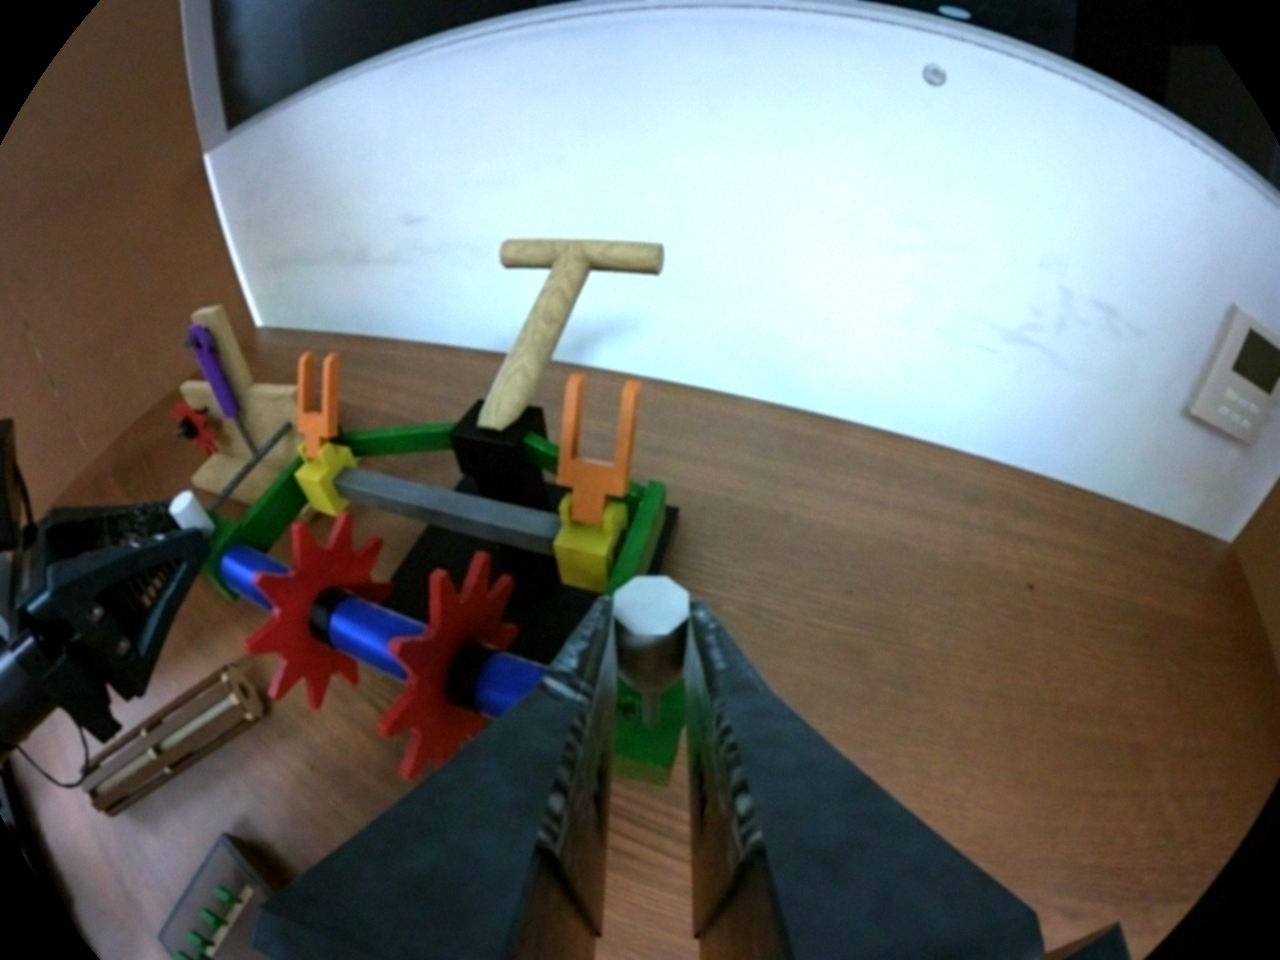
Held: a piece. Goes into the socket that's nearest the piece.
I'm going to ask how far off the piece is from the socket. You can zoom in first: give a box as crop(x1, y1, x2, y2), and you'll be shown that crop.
crop(590, 660, 730, 800)
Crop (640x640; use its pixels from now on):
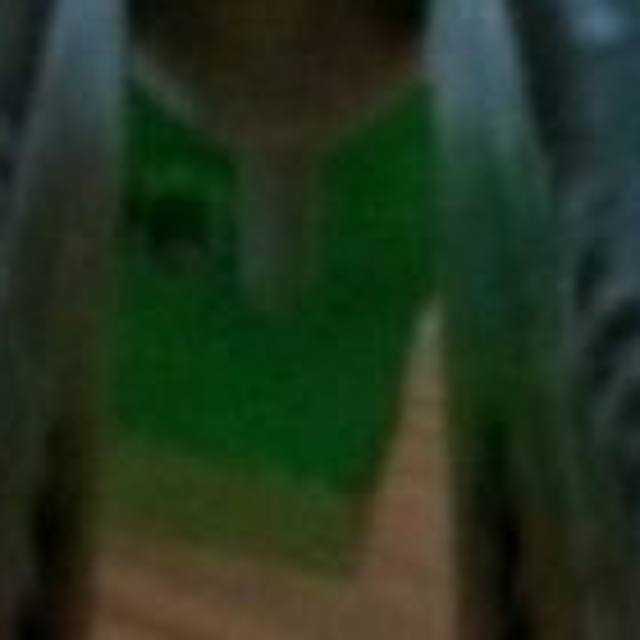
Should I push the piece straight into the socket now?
No. Tilt the piece's upper end 6° nearer to the camera, pivoting on its bottom. Shift the piece 5.8 mm to the left and 6.4 mm further from the camera. Then push it straight in.
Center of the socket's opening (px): (176, 226)
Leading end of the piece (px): (276, 300)
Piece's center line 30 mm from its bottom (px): (278, 46)
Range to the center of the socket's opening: 14.5 cm
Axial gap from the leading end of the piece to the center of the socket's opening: 3.5 mm
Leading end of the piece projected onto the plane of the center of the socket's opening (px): (276, 317)
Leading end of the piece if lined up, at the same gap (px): (174, 207)
